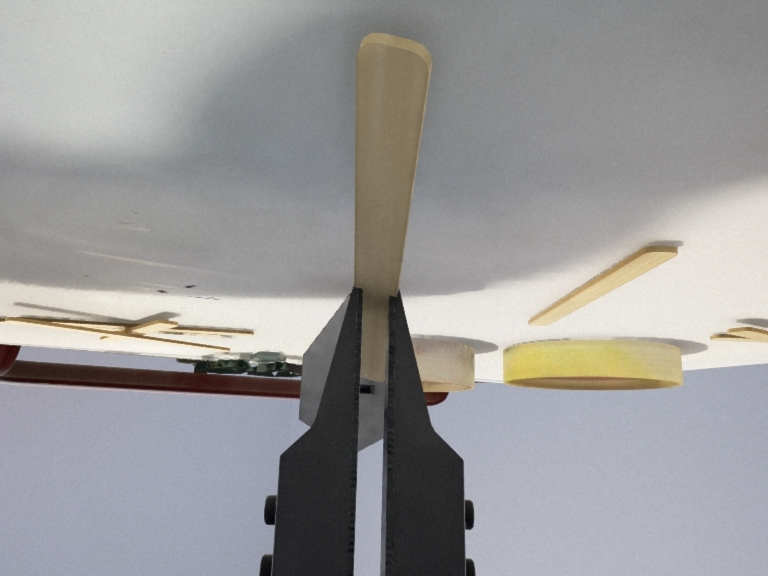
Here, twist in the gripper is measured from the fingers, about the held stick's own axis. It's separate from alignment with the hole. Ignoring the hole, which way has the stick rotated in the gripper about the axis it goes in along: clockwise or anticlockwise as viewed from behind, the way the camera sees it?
clockwise
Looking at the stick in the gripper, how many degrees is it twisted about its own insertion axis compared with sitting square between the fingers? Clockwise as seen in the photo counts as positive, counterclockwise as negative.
15°
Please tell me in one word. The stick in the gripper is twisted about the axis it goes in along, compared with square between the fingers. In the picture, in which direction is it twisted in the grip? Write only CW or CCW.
CW
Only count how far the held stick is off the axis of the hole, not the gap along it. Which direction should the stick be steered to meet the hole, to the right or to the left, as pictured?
It should be steered to the left.
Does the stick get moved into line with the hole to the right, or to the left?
left
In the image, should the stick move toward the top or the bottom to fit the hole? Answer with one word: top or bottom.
bottom
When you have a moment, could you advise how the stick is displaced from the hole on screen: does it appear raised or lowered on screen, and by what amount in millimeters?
Raised, 1.7 mm
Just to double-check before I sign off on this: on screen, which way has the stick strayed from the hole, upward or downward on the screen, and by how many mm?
Upward, 1.7 mm
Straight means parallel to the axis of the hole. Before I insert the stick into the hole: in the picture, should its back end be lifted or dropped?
Dropped
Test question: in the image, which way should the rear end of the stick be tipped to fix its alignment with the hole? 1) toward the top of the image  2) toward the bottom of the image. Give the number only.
2
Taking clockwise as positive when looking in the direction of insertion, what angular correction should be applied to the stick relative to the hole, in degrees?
-14°
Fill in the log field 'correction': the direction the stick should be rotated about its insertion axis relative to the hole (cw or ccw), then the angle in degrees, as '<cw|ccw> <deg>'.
ccw 14
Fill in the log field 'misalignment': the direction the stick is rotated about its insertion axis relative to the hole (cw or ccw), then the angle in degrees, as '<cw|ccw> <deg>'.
cw 14
